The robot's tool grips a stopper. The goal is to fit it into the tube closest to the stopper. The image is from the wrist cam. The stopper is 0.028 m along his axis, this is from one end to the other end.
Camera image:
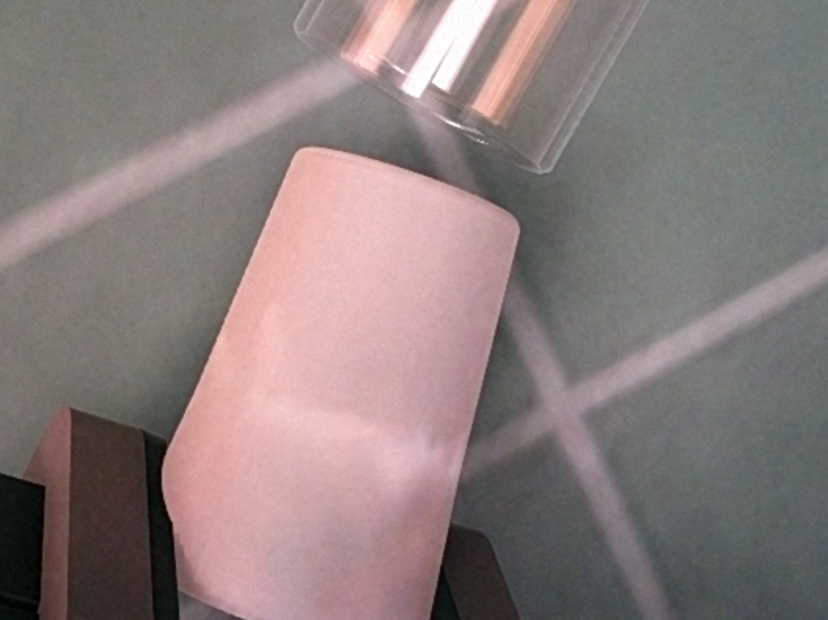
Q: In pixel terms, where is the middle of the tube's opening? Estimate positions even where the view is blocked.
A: (419, 99)
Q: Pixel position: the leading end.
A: (409, 183)
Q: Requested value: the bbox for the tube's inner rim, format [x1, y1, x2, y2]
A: [303, 33, 536, 168]
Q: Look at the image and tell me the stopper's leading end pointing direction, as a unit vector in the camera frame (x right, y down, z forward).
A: [0.32, -0.93, 0.20]
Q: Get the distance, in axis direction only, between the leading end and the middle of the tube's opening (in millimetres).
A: 5 mm
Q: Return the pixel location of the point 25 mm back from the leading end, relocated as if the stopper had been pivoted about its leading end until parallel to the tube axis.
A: (228, 501)
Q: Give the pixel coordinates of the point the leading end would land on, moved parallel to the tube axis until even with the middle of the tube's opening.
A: (448, 116)
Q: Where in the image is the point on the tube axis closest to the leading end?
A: (381, 167)
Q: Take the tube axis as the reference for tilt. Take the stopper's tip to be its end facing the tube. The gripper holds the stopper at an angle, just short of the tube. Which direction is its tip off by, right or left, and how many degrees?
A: Left, 11.1 degrees
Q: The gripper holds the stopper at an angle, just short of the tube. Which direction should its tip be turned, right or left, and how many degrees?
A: Right, 11.1 degrees
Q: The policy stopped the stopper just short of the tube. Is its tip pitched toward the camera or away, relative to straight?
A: Its tip is pitched away from the camera.
